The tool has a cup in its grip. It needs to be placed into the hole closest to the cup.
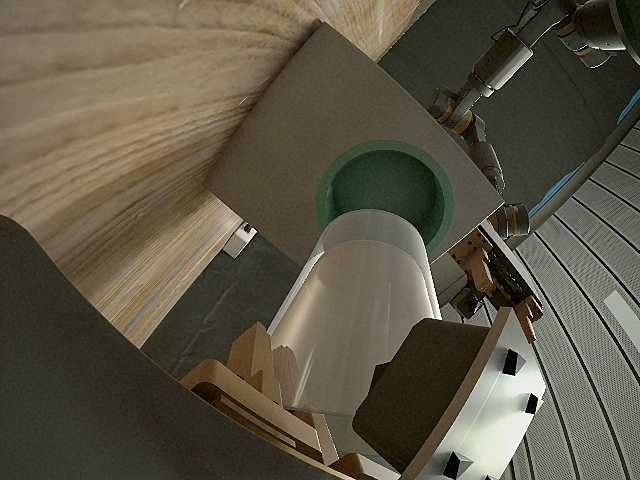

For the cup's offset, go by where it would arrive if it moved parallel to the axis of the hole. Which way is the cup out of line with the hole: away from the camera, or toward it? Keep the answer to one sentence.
It is out of line away from the camera.
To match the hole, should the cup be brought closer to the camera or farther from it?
Closer
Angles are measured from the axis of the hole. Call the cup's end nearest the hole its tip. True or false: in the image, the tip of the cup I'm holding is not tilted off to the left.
True
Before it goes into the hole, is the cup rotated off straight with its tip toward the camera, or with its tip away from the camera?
It's rotated with its tip toward the camera.
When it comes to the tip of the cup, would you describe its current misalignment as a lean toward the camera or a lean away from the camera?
Toward
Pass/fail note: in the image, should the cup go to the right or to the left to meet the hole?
To the right
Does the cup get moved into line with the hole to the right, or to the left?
right
